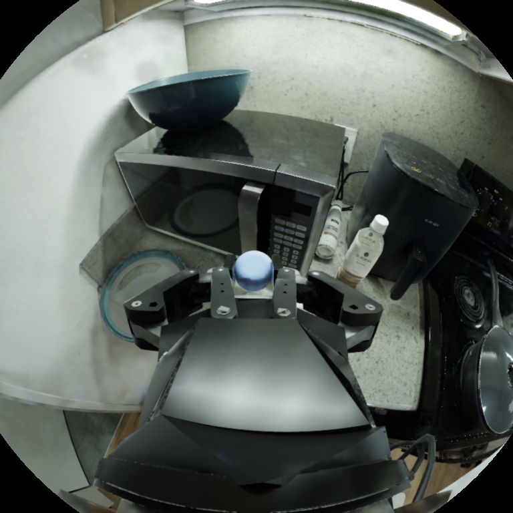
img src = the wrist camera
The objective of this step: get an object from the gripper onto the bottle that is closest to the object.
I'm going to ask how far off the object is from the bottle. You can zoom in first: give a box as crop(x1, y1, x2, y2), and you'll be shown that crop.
crop(200, 240, 300, 340)
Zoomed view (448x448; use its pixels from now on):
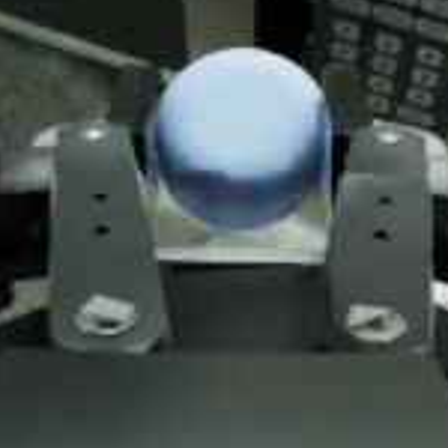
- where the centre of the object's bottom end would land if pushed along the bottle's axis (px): [242, 235]
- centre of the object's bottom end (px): [242, 153]
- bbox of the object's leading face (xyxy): [158, 80, 326, 231]
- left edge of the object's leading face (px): [157, 153]
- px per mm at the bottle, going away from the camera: 4.2
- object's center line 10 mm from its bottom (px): [242, 129]

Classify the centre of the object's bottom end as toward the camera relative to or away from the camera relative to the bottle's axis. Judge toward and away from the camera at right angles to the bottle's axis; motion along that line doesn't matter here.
away

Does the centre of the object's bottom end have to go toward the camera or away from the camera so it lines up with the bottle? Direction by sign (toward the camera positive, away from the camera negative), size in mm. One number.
12
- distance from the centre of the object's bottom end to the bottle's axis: 12 mm
